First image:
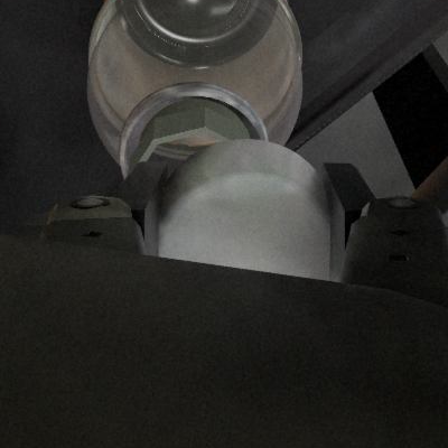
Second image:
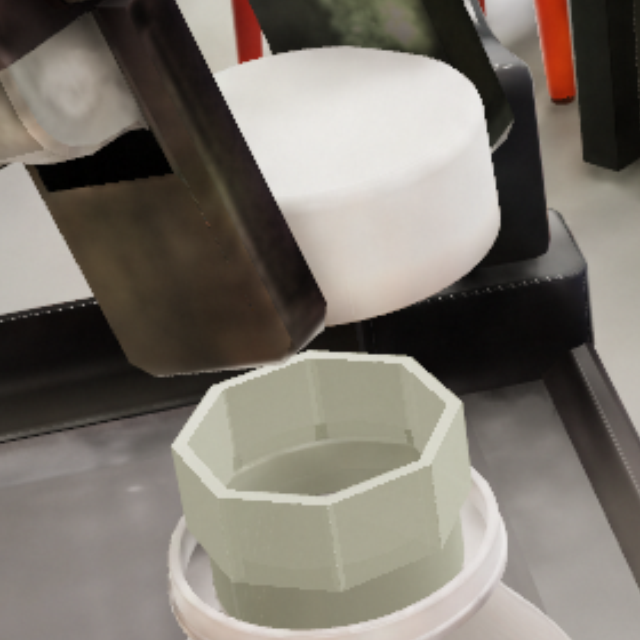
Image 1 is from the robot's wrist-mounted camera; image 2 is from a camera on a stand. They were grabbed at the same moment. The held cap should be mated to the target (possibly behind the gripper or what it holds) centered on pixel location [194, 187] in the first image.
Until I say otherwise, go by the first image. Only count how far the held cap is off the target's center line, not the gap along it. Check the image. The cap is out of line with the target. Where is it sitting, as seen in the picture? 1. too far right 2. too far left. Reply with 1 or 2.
1
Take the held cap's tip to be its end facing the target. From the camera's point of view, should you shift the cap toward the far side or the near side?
The far side
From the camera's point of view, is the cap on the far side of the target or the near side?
The near side
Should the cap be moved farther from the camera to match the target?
Yes
